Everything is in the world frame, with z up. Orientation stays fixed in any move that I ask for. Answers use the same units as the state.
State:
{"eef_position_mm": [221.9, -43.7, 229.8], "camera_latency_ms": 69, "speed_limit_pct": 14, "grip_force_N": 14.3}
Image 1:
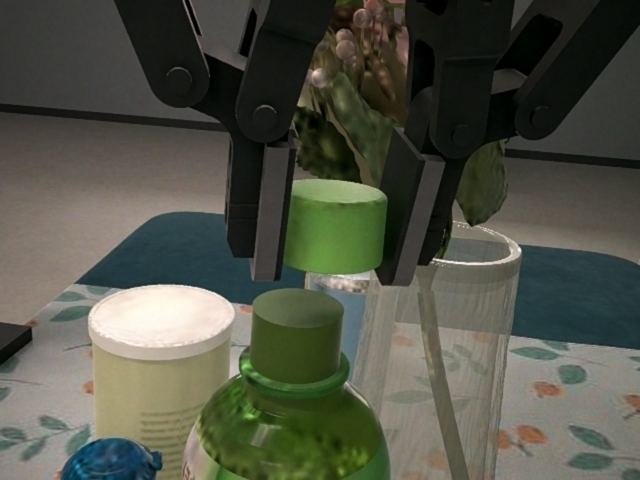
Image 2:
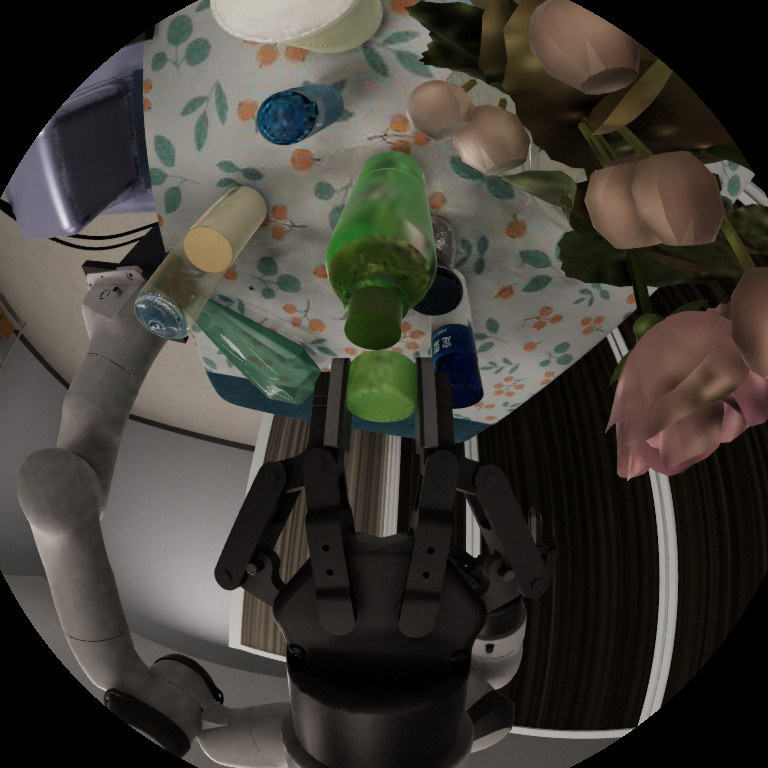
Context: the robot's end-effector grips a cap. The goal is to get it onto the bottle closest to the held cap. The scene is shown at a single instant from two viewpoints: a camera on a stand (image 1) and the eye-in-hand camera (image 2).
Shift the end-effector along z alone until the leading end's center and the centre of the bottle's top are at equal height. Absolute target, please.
[221.9, -43.7, 212.4]
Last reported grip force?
14.3 N
